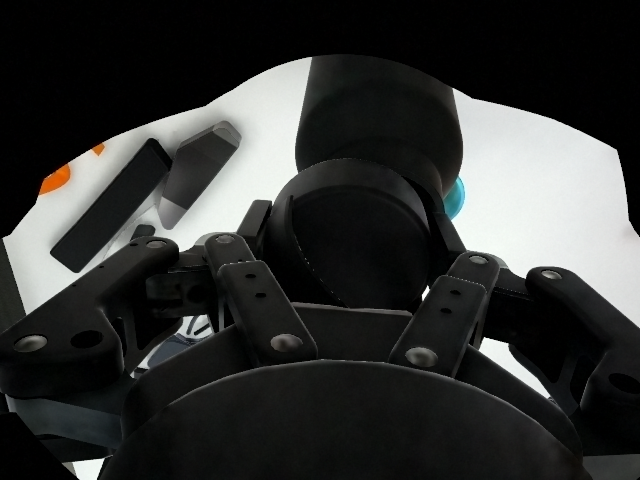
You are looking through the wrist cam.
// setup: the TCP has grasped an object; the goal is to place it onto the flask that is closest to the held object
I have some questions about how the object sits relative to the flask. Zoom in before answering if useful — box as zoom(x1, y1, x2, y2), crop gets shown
zoom(140, 70, 530, 460)
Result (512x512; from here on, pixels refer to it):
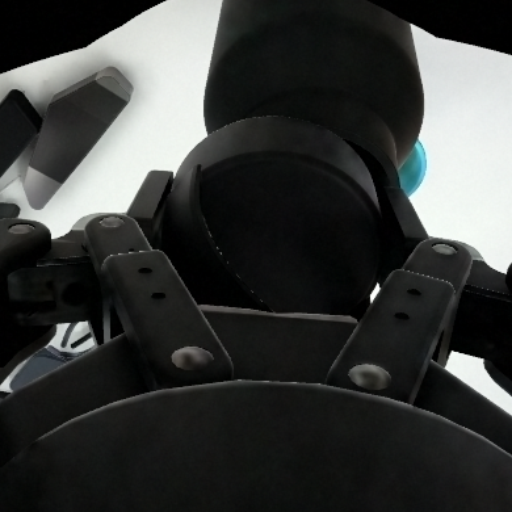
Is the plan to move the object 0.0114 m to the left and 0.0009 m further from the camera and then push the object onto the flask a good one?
No. That move goes the wrong way. Tilt the object's back end 13.4° further from the camera, pivoting on its leading end. Move the object 0.0114 m to the right and 0.0009 m further from the camera. Then slide it straight on.
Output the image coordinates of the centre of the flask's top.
(311, 196)
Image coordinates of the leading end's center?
(272, 211)
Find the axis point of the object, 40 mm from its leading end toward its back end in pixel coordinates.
(270, 297)
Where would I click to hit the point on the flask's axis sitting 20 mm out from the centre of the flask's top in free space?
(311, 245)
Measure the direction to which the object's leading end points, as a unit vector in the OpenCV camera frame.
[0.06, -0.53, 0.84]
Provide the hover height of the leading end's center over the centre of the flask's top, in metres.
0.0079 m
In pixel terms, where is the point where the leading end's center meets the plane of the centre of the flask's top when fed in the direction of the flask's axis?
(273, 192)
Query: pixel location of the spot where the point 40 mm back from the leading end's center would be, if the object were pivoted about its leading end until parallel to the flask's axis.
(264, 323)
